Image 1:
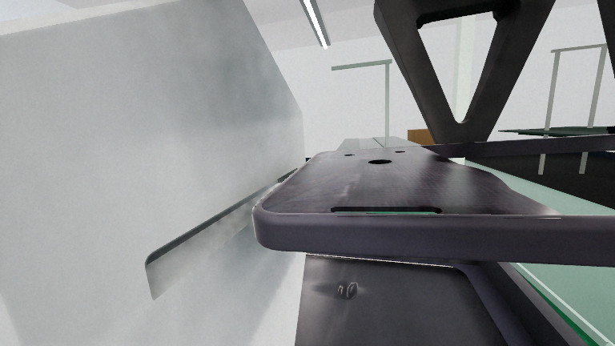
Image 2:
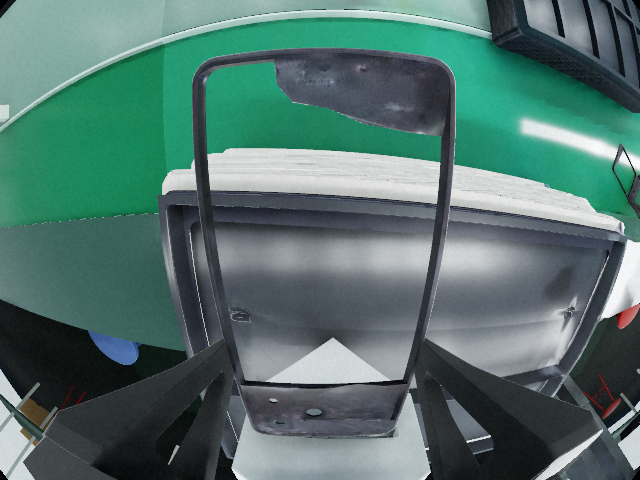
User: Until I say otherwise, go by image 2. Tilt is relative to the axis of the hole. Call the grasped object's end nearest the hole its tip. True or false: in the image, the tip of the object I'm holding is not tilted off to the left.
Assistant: True

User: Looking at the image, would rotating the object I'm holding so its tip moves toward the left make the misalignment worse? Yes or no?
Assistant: No

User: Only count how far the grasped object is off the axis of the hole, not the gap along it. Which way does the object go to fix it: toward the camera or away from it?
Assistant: Away from the camera, 7.5 mm.

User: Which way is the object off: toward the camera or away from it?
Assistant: Toward the camera, 7.5 mm.

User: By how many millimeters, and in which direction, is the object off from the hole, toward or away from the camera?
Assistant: 7.5 mm toward the camera

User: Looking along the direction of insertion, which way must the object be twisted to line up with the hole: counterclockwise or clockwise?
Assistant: clockwise

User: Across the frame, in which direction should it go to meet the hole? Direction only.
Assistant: right

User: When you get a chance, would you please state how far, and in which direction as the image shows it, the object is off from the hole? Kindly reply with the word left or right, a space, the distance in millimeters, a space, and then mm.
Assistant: left 5.4 mm
